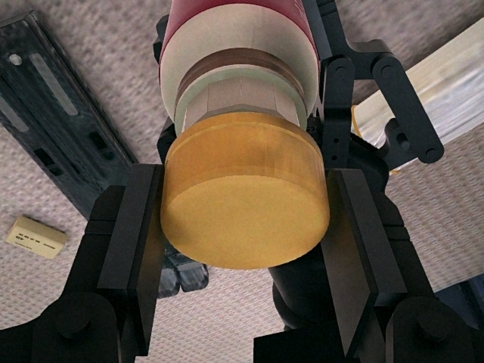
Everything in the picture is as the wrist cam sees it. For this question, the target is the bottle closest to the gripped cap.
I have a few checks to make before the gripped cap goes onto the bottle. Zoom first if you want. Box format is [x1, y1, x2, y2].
[150, 40, 380, 270]
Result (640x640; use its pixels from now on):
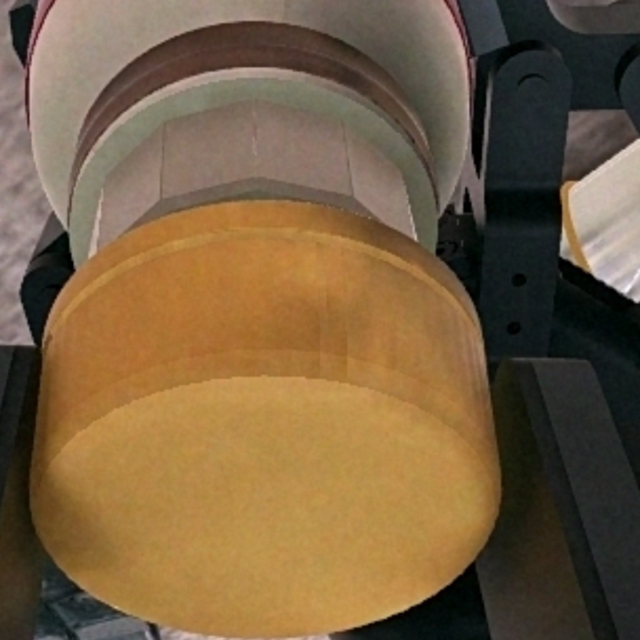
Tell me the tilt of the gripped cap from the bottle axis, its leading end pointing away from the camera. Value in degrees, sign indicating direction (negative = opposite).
-7
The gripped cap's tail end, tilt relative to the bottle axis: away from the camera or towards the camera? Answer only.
Away
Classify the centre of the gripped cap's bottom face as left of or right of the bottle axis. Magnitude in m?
Right, 0.0004 m
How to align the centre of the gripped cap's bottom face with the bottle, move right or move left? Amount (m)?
Left, 0.0004 m
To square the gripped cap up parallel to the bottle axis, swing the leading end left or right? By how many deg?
Left, 1°
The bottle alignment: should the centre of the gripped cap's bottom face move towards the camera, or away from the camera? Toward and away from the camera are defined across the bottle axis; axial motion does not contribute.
Away
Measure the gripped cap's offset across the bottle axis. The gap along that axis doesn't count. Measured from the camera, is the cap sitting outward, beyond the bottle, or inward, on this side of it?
Inward
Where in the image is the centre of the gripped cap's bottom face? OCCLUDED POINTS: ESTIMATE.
(262, 365)
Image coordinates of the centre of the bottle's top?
(256, 324)
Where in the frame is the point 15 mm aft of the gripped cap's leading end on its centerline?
(264, 498)
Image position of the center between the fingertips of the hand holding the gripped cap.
(268, 472)
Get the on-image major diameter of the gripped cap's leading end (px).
439 px
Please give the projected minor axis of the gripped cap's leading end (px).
293 px
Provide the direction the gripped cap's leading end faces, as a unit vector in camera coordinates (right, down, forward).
[-0.01, -0.76, 0.65]
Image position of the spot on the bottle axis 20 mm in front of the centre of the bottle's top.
(262, 475)
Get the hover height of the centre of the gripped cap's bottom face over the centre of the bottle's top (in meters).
0.0077 m
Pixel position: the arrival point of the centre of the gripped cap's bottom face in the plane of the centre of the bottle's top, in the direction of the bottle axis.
(260, 311)
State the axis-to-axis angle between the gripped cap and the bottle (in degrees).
7°
